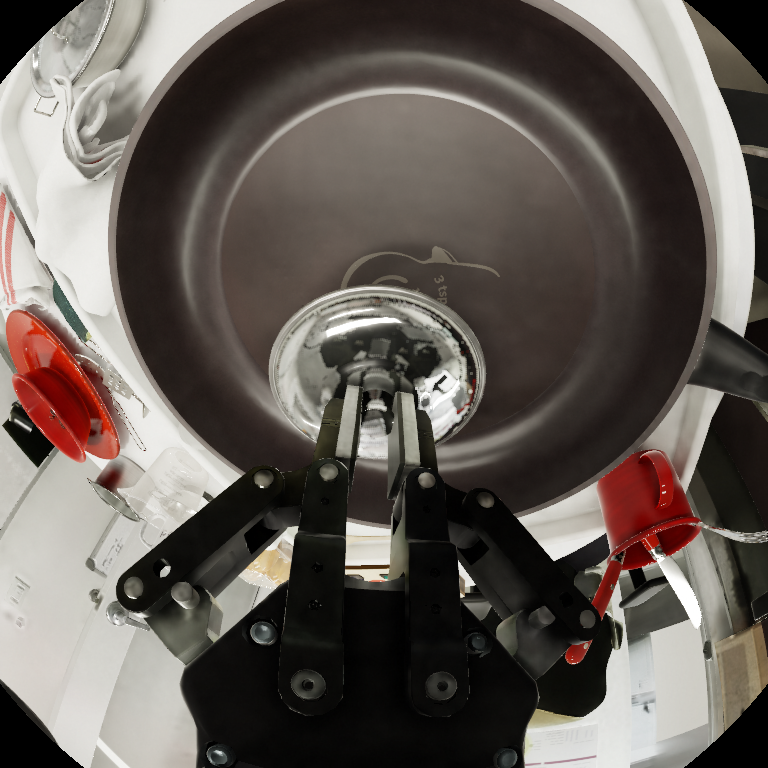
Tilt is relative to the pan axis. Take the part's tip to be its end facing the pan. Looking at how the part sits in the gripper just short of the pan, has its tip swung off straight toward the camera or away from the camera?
Its tip has swung 2° away from the camera.
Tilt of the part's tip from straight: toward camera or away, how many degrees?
Away, 2°
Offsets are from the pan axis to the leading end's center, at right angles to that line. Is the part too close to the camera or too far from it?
Too far
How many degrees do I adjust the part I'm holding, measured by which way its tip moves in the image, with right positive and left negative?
7°
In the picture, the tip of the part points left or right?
left
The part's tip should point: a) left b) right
b
